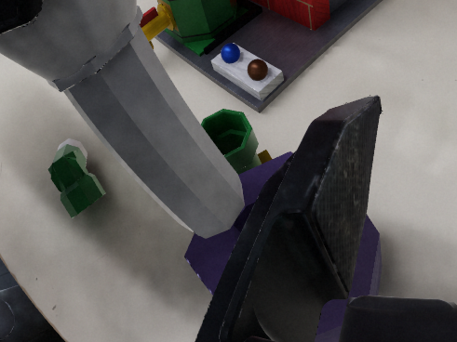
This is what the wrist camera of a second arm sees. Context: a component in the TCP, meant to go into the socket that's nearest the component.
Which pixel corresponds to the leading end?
(215,206)
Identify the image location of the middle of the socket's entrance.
(260,223)
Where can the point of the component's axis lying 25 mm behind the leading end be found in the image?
(167,152)
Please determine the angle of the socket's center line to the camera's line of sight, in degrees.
47.5
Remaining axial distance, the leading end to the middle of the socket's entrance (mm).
27.8 mm
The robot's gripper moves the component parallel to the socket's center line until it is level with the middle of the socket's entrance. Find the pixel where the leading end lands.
(262,254)
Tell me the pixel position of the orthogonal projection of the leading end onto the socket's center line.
(218,174)
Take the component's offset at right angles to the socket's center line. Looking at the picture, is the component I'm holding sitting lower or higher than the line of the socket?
lower
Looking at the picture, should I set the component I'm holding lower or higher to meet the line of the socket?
higher
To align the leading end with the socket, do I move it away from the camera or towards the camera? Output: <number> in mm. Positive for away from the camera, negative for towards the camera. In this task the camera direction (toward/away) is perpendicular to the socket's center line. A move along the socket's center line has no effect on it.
11.6
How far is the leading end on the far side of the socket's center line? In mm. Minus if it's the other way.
-11.6
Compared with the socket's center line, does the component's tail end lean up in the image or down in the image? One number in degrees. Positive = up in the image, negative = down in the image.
-1.0
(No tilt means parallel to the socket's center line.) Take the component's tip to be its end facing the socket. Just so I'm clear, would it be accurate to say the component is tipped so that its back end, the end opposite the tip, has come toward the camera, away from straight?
Yes
